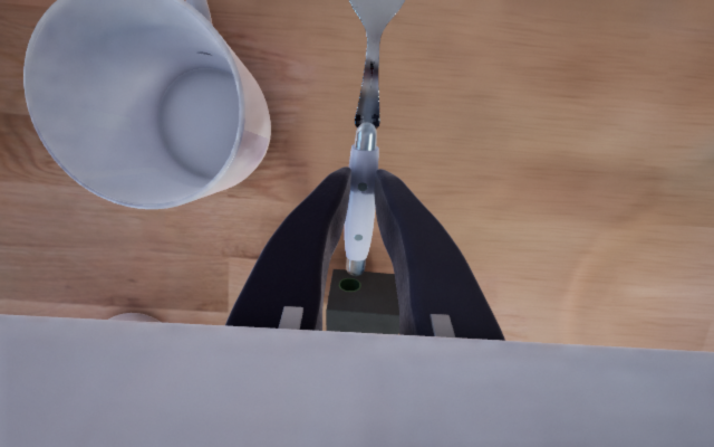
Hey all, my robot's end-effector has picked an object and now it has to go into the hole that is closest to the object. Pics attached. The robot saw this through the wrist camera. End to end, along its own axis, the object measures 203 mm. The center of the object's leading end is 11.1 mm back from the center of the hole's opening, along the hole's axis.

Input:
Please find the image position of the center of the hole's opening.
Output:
(349, 284)

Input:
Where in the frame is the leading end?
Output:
(355, 274)

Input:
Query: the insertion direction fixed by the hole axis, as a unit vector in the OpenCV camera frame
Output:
[-0.06, 0.80, 0.60]

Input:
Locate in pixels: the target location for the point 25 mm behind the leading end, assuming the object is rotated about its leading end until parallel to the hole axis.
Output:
(357, 246)

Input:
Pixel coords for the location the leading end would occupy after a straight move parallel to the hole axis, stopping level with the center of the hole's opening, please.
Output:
(354, 285)

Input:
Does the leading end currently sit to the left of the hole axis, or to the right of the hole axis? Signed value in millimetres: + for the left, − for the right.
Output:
-3.0
